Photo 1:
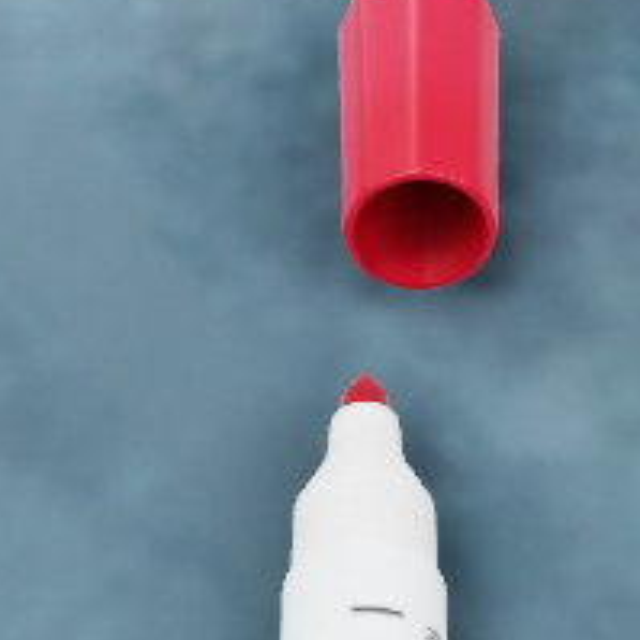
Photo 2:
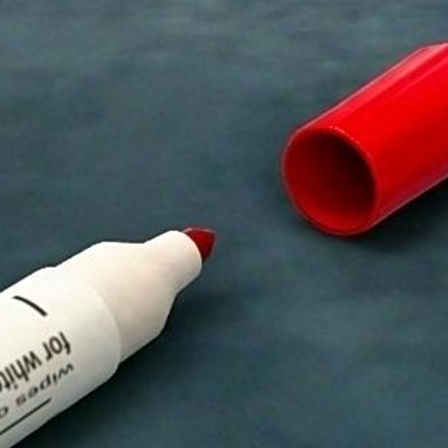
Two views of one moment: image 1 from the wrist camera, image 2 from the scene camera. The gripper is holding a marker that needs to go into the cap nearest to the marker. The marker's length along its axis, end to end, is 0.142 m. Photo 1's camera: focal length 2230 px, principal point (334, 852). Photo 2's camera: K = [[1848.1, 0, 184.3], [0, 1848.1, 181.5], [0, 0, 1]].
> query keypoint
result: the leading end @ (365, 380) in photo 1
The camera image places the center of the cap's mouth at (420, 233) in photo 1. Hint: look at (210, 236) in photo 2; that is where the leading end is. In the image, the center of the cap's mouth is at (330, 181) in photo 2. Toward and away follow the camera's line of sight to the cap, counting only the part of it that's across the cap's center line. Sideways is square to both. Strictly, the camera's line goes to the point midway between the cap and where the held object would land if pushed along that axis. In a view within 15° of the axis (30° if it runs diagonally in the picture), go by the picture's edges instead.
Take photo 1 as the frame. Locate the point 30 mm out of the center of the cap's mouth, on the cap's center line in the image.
(421, 458)
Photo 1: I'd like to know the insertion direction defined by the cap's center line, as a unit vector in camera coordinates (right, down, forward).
[0.02, -0.84, 0.54]
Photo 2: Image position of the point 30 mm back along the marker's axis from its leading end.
(48, 340)
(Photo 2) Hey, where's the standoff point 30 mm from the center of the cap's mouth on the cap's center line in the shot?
(187, 275)
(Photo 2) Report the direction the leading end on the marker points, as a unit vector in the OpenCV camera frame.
[0.60, -0.36, 0.71]
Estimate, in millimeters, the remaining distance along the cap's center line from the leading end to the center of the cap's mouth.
18.5 mm
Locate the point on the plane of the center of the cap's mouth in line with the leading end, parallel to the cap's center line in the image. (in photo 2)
(296, 180)
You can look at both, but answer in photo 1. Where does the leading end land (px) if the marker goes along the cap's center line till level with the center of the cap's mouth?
(366, 245)
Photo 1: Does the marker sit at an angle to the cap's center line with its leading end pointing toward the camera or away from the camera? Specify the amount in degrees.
away, 0.2°
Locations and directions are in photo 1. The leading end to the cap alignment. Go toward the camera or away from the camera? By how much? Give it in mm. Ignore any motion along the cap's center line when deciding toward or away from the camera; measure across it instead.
toward, 1.5 mm
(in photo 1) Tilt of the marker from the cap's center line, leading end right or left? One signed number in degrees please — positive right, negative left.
-0.3
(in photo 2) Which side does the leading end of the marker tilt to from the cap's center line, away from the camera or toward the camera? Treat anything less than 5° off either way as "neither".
neither
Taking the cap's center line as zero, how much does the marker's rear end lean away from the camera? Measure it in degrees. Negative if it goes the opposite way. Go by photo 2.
-0.4
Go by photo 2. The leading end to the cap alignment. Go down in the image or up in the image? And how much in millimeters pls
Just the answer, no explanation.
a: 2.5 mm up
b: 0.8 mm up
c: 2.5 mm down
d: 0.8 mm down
c
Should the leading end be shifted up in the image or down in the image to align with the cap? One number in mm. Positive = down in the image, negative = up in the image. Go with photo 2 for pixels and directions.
2.5
